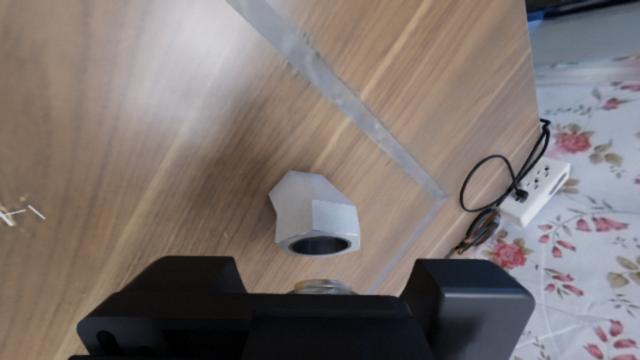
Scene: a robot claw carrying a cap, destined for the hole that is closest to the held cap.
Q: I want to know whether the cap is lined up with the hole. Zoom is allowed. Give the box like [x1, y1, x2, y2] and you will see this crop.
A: [260, 210, 380, 330]
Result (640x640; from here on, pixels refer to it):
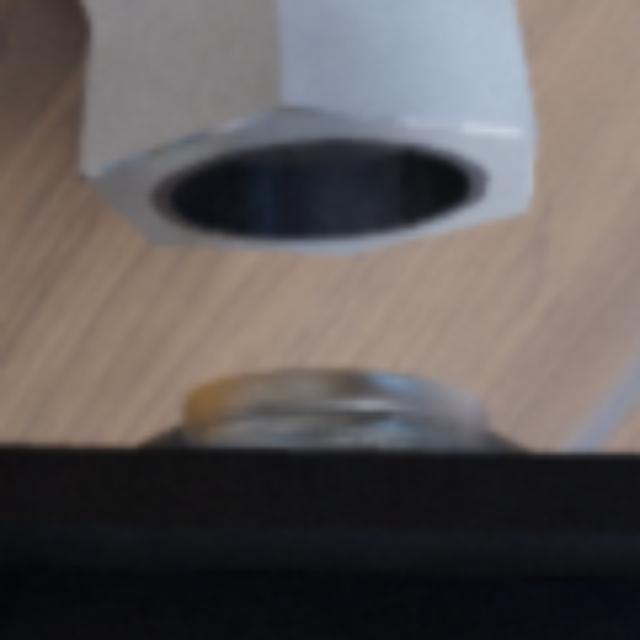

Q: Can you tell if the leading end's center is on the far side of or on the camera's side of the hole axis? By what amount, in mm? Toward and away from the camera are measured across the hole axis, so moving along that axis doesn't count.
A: Can't tell exactly from this view: probably between 5 mm to the camera's side and 6 mm to the far side. I'd look again from closer, or from another side.

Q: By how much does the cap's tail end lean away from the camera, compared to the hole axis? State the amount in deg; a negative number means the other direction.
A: -4.9

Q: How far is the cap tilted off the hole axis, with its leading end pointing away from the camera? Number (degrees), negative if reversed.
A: 4.9

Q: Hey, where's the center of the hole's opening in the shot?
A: x=321, y=197

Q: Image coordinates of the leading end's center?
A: x=337, y=406

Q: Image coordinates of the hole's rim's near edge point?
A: x=318, y=145

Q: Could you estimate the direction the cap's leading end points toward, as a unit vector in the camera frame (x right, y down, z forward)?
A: [0.03, -0.76, 0.65]

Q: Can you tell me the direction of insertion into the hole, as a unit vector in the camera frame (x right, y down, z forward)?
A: [-0.05, -0.81, 0.58]

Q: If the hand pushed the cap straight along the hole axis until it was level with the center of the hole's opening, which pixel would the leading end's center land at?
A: x=326, y=193
